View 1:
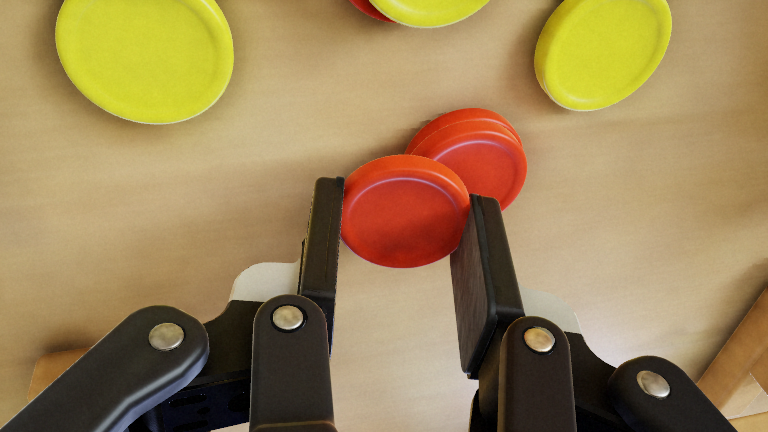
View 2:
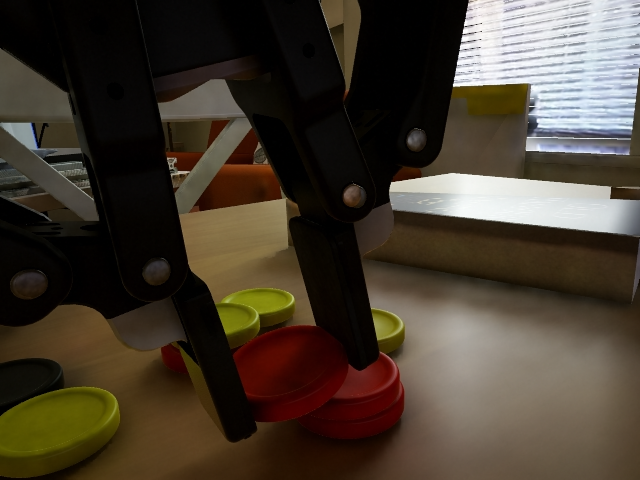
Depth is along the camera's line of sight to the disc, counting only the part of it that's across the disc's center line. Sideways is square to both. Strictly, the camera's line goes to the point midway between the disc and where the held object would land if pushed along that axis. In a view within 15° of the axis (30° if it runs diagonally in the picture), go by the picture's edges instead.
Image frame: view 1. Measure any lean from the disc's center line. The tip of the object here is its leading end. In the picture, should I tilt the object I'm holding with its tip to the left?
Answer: Yes
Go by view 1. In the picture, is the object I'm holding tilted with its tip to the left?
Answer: No
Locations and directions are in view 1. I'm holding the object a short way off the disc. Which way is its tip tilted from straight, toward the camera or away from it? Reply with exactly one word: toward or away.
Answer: away
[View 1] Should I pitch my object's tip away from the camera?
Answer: No.
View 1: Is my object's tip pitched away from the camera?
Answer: Yes.
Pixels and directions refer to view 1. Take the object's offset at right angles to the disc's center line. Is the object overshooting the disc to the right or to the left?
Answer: left
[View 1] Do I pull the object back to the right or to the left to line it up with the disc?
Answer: right
